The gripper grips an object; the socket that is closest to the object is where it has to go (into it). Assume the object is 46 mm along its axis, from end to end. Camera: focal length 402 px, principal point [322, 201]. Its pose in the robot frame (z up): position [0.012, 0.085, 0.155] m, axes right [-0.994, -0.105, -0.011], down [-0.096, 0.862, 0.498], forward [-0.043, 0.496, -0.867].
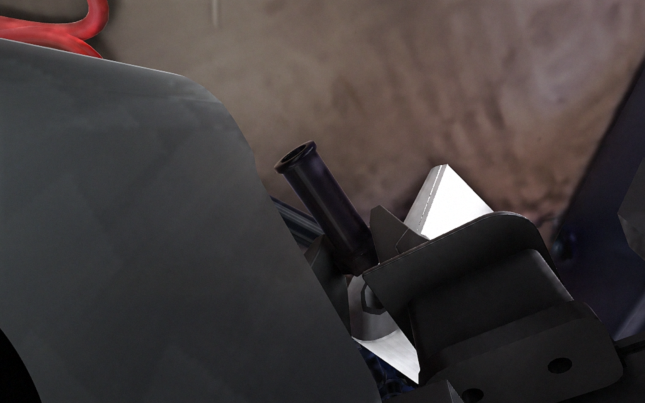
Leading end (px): [366, 258]
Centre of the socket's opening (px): [386, 283]
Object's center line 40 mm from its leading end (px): [303, 168]
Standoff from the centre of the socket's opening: 9.8 mm
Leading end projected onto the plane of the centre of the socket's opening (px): [384, 273]
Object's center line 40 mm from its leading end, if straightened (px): [281, 190]

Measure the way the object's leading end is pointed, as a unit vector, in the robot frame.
[-0.63, 0.77, 0.11]

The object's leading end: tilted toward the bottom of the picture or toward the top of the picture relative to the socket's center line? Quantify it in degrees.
Down, 14°

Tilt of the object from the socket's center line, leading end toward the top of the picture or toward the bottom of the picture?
Down

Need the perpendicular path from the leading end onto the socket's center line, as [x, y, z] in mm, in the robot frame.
[0.1, 0.1, 5.0]

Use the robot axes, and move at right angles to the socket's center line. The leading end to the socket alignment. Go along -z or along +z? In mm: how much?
+z, 5.0 mm

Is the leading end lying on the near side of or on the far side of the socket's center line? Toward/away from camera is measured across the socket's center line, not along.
Far side

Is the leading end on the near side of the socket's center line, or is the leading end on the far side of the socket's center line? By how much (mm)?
Far side, 4.4 mm
